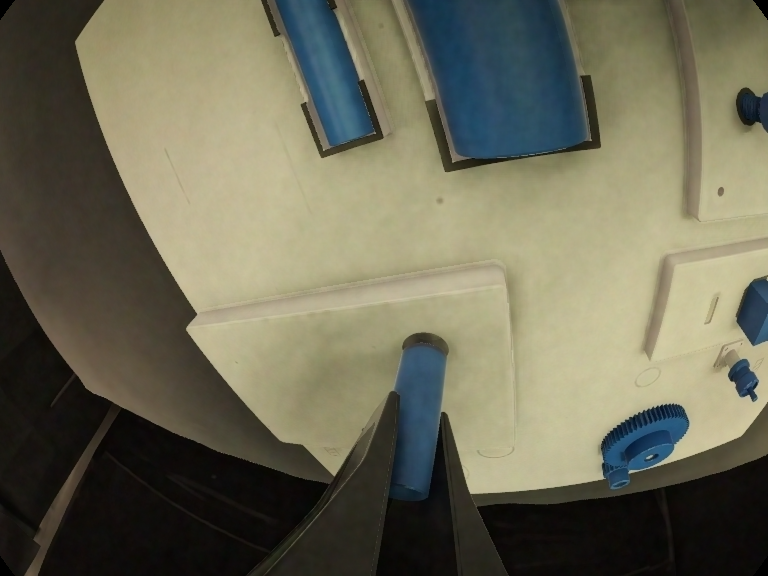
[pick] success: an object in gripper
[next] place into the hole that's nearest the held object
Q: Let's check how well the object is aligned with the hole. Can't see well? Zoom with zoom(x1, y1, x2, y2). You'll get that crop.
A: zoom(340, 280, 560, 500)
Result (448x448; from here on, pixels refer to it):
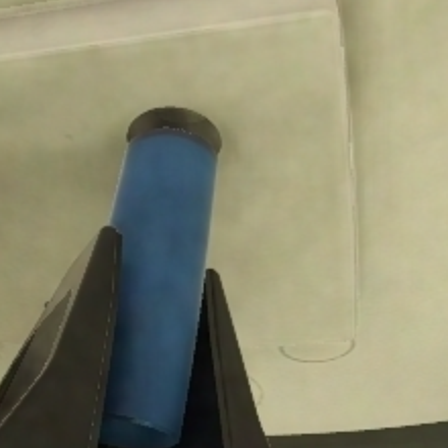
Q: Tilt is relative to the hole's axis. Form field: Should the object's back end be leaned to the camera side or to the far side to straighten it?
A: The back end should be leaned 3.8° to the camera side.
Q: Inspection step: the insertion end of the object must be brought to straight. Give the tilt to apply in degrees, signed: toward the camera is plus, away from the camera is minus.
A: -3.8°
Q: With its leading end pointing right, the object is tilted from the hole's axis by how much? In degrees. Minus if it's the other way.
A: 0.9
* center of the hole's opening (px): (173, 142)
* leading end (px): (171, 157)
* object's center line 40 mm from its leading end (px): (131, 373)
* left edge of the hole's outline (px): (127, 135)
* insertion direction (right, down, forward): [0.20, -0.57, 0.80]
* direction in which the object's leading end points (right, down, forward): [0.21, -0.62, 0.75]
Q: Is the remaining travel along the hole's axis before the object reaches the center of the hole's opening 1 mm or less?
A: no
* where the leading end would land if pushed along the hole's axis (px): (174, 140)
